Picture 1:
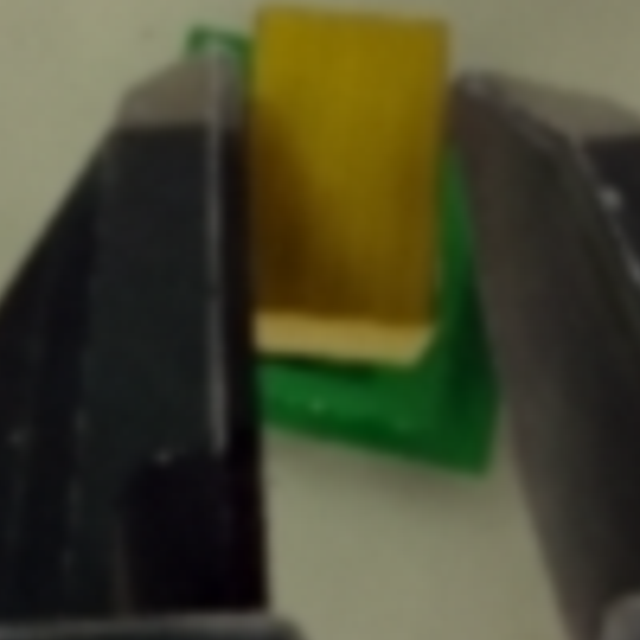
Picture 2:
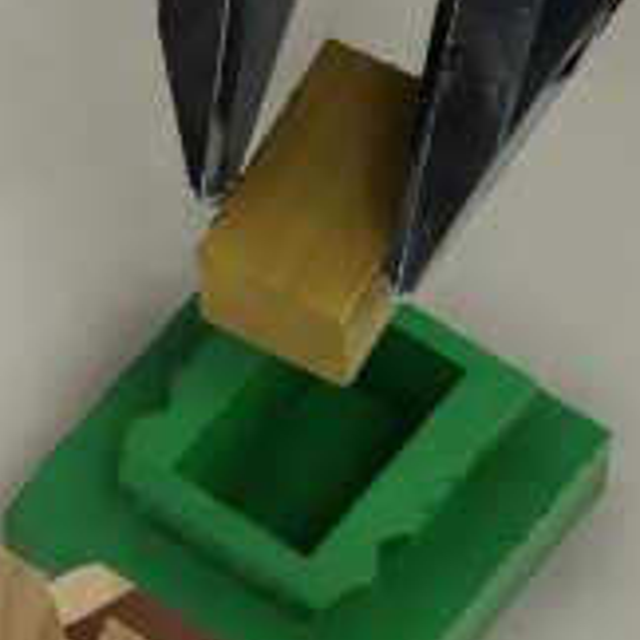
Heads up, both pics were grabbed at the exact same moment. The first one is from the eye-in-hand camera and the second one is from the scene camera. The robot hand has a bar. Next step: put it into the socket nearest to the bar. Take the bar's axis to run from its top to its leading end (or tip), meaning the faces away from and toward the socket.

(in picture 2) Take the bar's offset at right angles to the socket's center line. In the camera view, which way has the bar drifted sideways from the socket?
To the right
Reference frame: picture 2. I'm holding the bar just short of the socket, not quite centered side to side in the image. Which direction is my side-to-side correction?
Leftward.
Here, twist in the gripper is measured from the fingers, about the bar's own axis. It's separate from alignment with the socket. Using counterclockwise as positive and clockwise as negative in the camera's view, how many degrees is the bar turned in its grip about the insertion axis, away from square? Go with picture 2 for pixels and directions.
-8°
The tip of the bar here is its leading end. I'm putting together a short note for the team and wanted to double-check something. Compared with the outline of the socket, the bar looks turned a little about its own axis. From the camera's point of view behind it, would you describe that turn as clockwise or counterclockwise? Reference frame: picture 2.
Counterclockwise
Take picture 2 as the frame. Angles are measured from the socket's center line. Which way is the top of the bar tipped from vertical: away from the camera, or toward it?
toward
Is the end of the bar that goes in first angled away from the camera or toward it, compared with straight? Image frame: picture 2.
away
